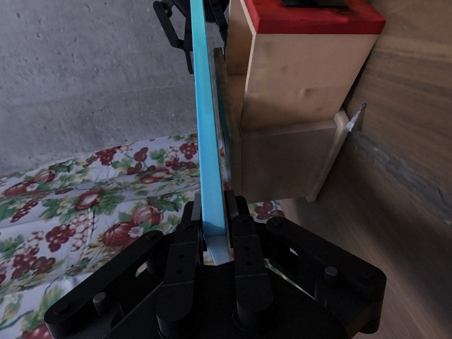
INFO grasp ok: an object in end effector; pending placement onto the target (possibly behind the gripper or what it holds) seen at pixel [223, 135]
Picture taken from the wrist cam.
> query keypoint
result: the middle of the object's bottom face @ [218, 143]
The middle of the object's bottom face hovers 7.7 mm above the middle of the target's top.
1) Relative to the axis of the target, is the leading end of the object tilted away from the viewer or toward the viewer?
Toward

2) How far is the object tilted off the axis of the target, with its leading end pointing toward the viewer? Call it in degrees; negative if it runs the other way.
2

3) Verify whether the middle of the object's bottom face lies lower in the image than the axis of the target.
Yes

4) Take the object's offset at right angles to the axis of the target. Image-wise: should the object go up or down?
Up

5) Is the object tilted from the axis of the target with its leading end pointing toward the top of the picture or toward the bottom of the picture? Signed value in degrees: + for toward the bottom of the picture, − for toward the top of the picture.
1

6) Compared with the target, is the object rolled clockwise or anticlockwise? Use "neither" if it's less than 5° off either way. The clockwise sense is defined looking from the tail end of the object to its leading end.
neither

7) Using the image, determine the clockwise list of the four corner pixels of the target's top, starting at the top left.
[212, 46], [229, 141], [233, 214], [220, 132]

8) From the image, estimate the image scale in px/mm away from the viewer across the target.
0.0

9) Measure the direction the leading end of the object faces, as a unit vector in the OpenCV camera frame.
[0.99, -0.11, 0.01]

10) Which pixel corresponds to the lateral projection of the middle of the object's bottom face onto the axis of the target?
[217, 135]

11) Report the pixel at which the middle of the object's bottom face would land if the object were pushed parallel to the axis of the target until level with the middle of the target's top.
[225, 142]
